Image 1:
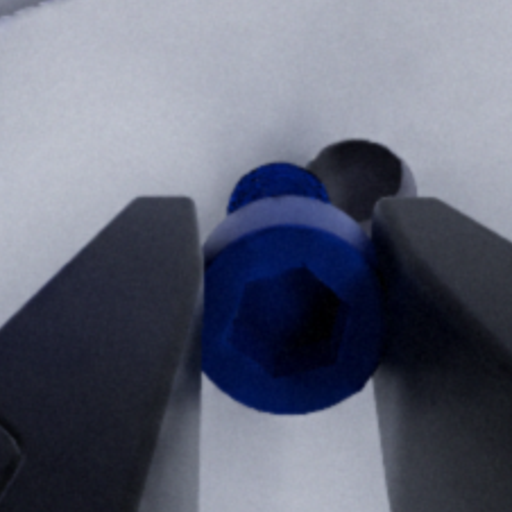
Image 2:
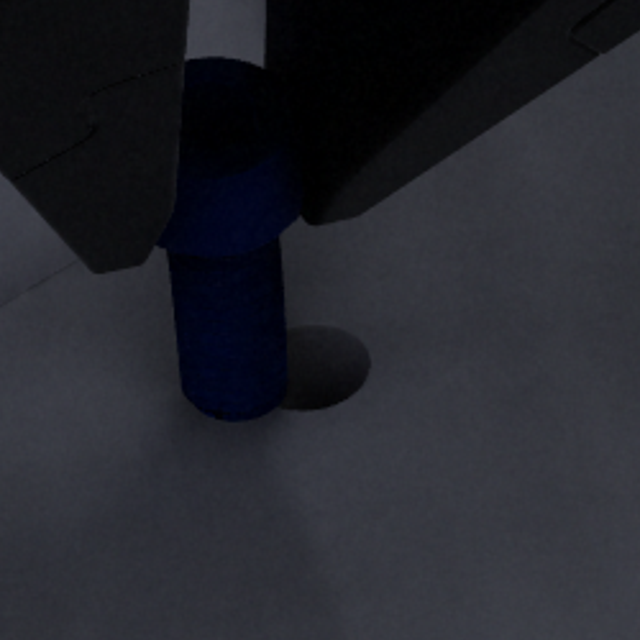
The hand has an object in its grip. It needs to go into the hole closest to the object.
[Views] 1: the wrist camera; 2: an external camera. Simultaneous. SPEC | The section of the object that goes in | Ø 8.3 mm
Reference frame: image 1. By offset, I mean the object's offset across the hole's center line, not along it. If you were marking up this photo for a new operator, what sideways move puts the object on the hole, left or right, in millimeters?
Right, 6.2 mm
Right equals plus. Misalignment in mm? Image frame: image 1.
-6.2 mm
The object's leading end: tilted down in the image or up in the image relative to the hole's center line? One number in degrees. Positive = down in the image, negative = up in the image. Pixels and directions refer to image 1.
-4.7
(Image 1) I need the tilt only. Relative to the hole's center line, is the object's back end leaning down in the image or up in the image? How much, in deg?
Down, 4.7°
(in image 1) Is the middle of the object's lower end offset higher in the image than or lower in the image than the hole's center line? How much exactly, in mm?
Lower, 1.0 mm
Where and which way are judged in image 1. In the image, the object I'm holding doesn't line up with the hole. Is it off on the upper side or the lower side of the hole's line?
lower
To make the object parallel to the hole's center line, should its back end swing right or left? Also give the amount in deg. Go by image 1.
Left, 1.9°
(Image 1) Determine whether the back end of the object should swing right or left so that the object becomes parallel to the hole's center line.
Left
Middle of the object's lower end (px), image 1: (279,210)
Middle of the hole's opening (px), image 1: (357,197)
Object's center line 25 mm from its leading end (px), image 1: (290,309)
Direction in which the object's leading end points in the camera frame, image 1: [0.08, -0.20, 0.98]
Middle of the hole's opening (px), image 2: (309,365)
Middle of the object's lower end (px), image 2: (235,383)
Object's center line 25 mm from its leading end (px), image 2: (212,148)
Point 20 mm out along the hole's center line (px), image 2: (281,169)
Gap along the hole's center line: 1.4 mm
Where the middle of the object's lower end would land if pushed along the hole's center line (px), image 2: (237,396)
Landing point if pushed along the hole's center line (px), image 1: (279,207)
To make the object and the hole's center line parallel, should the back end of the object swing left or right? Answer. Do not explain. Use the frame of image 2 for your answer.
Left
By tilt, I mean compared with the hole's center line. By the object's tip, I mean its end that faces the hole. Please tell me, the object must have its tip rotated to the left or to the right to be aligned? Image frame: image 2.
To the right.
